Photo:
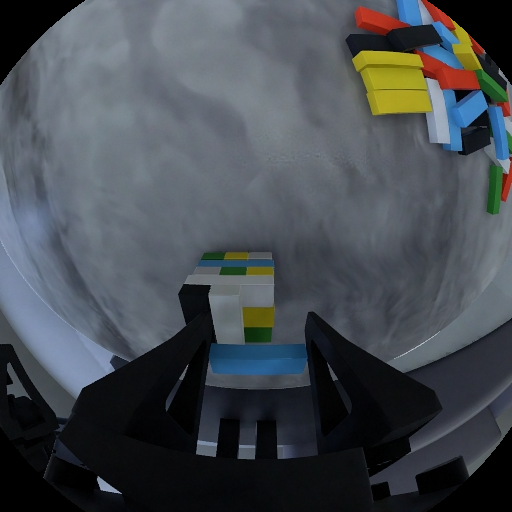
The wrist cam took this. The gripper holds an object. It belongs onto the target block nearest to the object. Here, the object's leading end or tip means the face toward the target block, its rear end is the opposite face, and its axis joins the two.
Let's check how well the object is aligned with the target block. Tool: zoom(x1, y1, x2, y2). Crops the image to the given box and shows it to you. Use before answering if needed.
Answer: zoom(210, 270, 340, 400)
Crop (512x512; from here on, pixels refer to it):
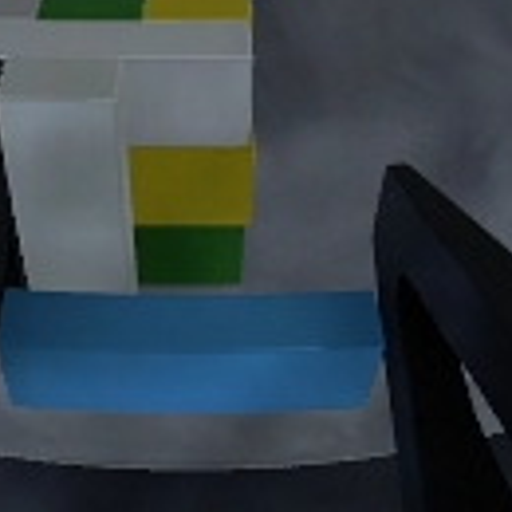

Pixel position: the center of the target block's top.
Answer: (192, 191)

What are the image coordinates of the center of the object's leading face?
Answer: (189, 327)

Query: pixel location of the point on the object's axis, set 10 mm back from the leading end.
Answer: (189, 384)

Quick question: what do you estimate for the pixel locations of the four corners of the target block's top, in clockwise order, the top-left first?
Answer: (125, 151), (256, 149), (253, 227), (132, 228)

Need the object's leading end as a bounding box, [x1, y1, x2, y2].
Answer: [4, 286, 374, 354]

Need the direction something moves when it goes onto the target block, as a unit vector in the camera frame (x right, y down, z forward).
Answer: [0.02, -0.45, 0.89]

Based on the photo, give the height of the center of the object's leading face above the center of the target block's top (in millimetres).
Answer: 20.5

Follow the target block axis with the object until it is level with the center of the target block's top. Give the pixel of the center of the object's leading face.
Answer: (190, 227)

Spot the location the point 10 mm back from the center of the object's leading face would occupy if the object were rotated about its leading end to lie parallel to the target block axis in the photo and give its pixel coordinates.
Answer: (188, 384)

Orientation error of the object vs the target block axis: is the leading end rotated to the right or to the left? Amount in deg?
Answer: 1 degree left

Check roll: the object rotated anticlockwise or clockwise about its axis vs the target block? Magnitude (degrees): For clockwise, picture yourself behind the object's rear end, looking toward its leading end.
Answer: 2 degrees clockwise

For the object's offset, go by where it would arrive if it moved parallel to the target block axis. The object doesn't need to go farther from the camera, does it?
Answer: No, it doesn't.
